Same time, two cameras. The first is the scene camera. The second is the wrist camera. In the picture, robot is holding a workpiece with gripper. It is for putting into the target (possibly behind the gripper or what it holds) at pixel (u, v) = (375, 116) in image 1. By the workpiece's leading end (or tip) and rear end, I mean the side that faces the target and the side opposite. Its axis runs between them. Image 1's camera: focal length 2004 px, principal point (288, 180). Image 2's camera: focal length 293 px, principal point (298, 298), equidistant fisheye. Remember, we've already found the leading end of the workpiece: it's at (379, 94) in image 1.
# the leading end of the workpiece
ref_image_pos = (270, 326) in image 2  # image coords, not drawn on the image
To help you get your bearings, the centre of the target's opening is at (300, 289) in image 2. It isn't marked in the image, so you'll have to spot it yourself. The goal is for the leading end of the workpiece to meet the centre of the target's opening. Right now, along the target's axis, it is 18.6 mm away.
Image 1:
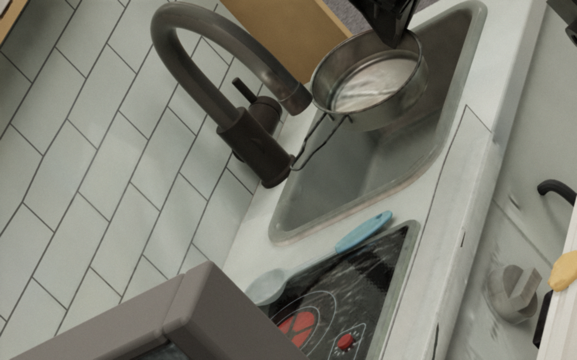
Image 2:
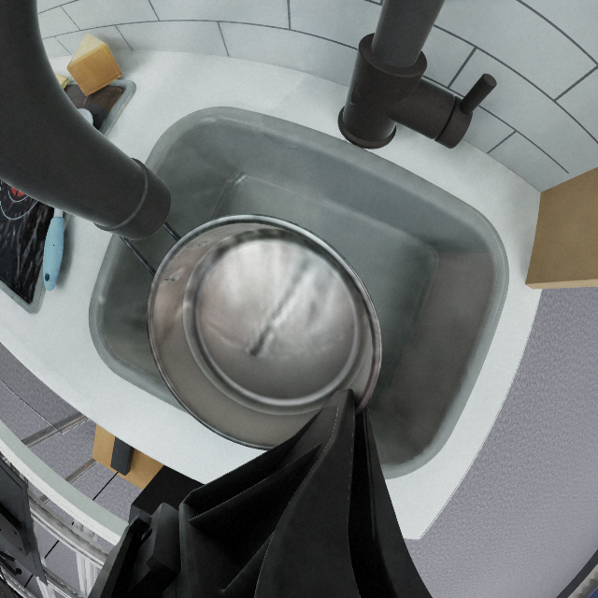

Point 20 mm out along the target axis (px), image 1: (360, 99)
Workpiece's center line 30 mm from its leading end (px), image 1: (364, 68)
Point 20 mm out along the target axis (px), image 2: (300, 287)
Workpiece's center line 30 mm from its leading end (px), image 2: (244, 350)
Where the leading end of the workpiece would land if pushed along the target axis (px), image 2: (274, 323)
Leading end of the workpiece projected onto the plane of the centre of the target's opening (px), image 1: (393, 110)
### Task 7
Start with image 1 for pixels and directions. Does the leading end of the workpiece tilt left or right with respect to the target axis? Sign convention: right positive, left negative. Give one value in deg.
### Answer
-10
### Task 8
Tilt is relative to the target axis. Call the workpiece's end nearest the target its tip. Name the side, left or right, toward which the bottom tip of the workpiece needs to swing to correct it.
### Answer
right
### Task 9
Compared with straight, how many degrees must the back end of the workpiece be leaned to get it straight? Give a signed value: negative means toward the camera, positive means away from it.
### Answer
+16°
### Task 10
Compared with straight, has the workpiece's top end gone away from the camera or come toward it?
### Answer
Toward
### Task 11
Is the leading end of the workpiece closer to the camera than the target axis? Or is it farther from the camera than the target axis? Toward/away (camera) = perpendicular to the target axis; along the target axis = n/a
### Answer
Closer
